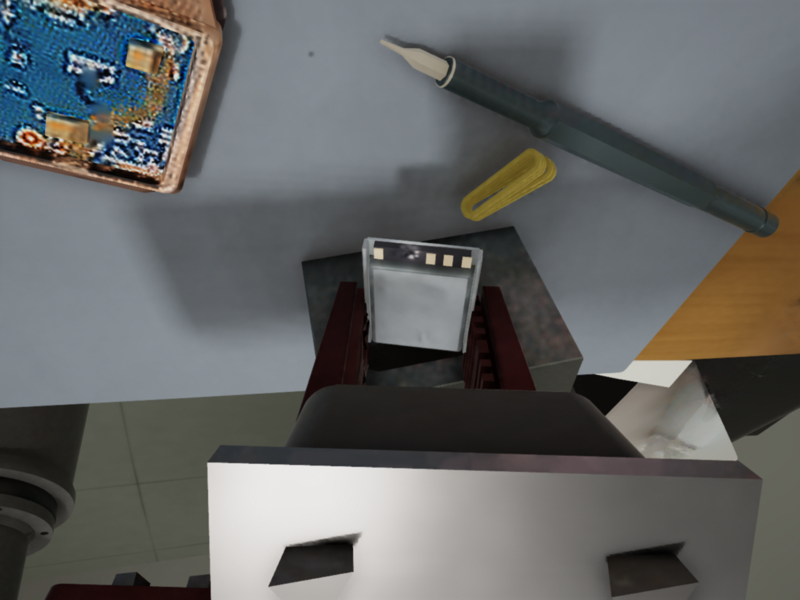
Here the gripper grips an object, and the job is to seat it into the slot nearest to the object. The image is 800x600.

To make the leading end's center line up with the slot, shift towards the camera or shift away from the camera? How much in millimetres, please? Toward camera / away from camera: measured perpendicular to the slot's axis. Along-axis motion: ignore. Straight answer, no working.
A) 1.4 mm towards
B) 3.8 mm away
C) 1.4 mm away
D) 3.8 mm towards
B
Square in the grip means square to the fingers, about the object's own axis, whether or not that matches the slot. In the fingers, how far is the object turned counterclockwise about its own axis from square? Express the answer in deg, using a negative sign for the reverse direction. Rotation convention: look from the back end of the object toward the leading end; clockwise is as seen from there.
-6
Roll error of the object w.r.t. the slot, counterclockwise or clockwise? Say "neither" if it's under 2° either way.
clockwise
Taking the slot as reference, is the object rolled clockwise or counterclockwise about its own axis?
clockwise
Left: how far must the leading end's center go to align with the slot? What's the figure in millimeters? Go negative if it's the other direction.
-0.3
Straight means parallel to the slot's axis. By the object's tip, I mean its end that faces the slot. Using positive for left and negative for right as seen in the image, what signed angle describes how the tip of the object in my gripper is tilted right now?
2°
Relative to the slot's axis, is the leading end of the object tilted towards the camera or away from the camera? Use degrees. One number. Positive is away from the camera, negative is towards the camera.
0
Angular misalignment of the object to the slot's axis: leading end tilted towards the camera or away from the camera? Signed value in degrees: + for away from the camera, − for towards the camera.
0
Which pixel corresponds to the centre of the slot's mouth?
(418, 349)
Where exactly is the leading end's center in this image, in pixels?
(416, 344)
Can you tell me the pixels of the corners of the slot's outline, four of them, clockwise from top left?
(361, 347), (466, 327), (475, 352), (366, 373)
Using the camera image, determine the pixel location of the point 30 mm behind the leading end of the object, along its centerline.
(422, 252)
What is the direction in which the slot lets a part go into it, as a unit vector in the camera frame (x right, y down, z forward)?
[0.02, 0.65, 0.76]
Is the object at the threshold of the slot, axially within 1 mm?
no
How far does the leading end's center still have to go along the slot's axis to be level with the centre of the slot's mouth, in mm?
7.5 mm
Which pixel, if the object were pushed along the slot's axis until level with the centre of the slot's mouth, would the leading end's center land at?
(416, 362)
